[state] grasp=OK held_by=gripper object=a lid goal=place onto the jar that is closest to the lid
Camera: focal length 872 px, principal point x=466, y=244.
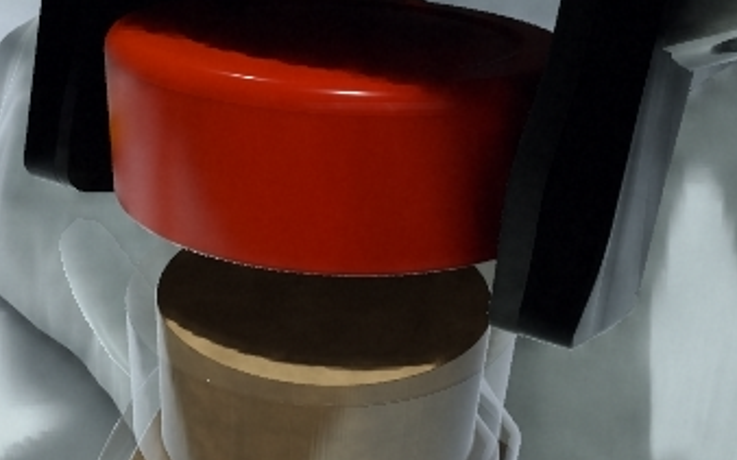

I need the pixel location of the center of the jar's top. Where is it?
x=329, y=284
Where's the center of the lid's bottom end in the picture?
x=350, y=180
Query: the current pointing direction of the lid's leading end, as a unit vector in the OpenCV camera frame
[-0.08, 0.91, 0.41]
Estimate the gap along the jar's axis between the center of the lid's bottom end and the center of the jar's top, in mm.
9
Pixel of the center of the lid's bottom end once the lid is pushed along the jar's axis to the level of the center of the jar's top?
x=344, y=256
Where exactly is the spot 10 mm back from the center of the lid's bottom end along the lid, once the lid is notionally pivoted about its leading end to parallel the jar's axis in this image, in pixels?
x=356, y=85
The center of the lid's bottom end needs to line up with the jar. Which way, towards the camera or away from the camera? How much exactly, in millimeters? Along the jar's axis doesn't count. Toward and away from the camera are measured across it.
6 mm towards
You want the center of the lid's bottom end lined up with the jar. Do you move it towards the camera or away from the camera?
towards
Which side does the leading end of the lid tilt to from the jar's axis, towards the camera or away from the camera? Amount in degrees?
4° towards
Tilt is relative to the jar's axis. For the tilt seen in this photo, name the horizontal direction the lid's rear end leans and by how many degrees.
Left, 2°
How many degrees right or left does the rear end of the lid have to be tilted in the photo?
2° right.
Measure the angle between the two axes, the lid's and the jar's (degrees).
4
